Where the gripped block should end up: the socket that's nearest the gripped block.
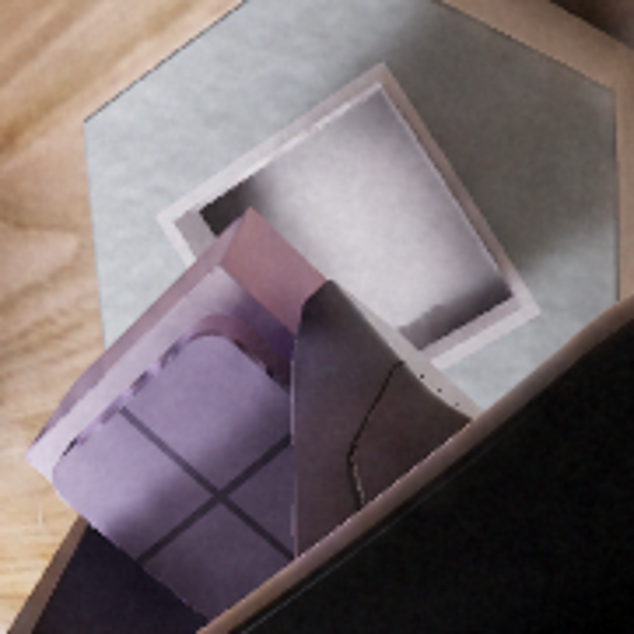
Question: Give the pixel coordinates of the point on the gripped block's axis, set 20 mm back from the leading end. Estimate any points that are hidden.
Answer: [227, 476]

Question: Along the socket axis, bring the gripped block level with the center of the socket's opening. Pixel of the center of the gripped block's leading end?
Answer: [295, 345]

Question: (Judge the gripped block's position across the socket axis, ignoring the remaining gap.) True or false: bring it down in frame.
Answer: False

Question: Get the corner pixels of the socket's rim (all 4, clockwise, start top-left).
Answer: [172, 220], [379, 81], [522, 307], [306, 430]

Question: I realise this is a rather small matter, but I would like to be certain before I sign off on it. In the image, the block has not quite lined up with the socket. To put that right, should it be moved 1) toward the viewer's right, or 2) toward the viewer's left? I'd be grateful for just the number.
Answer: 1

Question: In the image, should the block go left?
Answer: No

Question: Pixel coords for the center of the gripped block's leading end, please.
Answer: [256, 387]

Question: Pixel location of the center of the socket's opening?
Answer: [342, 263]

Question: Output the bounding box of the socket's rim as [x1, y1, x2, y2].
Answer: [172, 81, 522, 430]

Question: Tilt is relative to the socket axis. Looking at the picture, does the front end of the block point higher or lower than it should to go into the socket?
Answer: higher

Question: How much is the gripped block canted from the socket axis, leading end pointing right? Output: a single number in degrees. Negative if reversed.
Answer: -8

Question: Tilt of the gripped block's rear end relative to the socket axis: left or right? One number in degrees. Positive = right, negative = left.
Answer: 8

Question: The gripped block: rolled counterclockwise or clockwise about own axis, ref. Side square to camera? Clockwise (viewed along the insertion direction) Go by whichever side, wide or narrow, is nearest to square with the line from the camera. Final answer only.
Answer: clockwise

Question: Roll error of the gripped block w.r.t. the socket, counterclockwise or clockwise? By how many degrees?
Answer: counterclockwise, 11 degrees

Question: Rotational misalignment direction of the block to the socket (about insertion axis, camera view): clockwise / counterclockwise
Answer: counterclockwise

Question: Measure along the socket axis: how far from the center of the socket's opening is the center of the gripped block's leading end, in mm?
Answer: 18.3 mm
